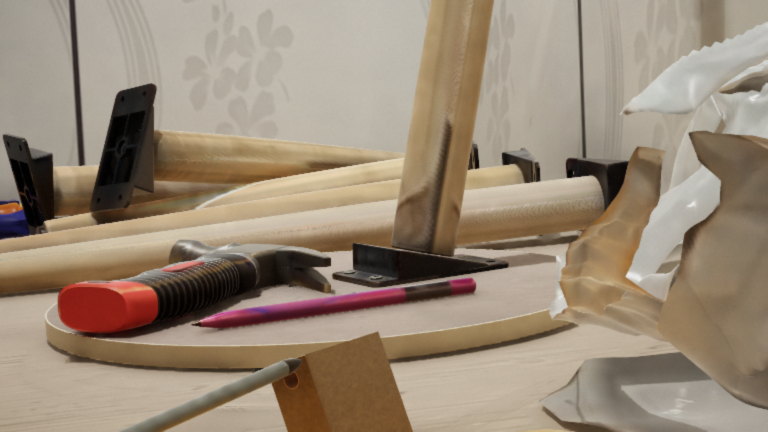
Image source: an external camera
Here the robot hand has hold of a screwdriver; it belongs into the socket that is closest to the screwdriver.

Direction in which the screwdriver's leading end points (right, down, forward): [0.50, -0.16, 0.85]
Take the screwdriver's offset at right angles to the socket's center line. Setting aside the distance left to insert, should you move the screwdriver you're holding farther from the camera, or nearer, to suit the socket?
Farther
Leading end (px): (300, 361)
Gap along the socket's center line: 2.2 mm
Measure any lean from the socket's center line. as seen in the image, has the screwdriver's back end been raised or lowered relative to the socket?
it's been lowered.
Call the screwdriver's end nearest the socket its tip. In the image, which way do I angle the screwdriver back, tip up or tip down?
Tip down
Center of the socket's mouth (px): (290, 379)
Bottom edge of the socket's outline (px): (293, 388)
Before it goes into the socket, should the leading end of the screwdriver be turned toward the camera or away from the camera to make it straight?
toward
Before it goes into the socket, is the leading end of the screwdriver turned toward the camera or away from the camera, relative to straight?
away
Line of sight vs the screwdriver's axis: 37 deg
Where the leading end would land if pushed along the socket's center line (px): (305, 359)
